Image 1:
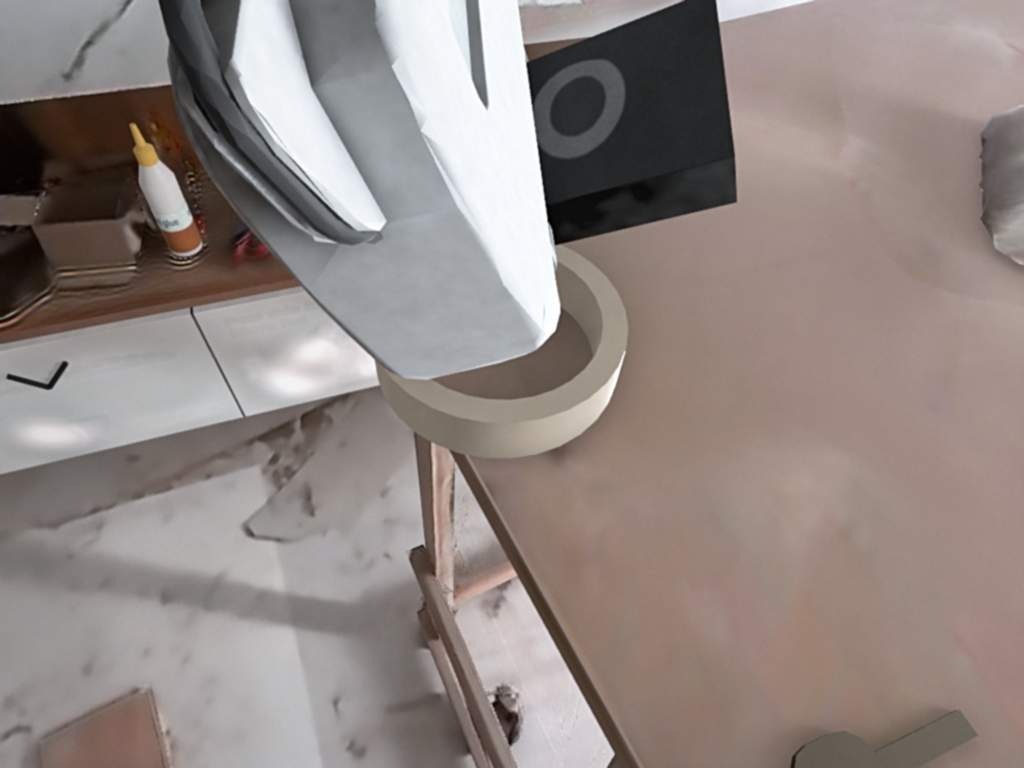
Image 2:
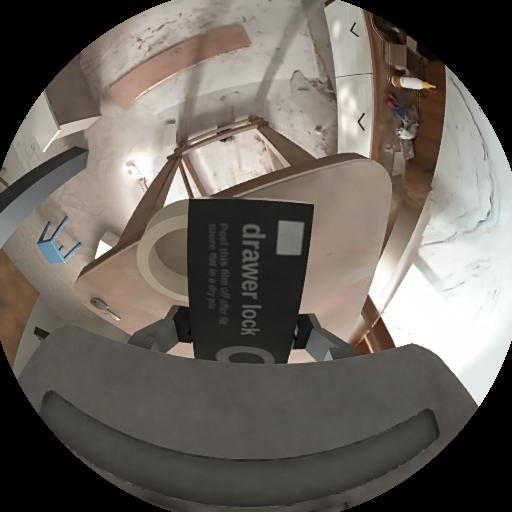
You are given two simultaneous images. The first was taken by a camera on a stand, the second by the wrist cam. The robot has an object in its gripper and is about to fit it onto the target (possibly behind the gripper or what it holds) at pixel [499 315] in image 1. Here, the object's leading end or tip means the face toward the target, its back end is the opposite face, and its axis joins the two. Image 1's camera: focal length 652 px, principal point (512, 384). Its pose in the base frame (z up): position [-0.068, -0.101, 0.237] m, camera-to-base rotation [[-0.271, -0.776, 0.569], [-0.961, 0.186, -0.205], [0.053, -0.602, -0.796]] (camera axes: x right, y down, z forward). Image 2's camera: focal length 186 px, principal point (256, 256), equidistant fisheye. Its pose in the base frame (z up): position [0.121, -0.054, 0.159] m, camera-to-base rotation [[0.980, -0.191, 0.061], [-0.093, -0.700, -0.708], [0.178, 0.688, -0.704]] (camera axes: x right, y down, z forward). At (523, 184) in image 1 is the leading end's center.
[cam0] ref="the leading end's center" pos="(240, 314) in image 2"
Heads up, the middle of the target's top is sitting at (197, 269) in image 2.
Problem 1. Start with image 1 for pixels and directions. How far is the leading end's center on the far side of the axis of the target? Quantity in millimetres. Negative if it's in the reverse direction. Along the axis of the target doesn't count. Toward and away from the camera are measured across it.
+28.8
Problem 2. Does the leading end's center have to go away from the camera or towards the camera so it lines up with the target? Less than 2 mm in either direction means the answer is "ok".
Towards
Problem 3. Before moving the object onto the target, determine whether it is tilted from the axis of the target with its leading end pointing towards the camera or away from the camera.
Away
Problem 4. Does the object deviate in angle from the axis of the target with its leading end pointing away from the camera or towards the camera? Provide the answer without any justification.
Away
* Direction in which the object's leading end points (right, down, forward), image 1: [0.32, 0.40, 0.86]
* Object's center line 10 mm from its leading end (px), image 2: (239, 324)
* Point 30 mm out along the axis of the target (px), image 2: (195, 304)
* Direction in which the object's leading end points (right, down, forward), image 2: [-0.03, -0.35, 0.94]
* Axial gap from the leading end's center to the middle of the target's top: 34.9 mm
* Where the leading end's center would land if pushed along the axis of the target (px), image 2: (234, 274)
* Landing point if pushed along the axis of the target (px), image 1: (517, 261)
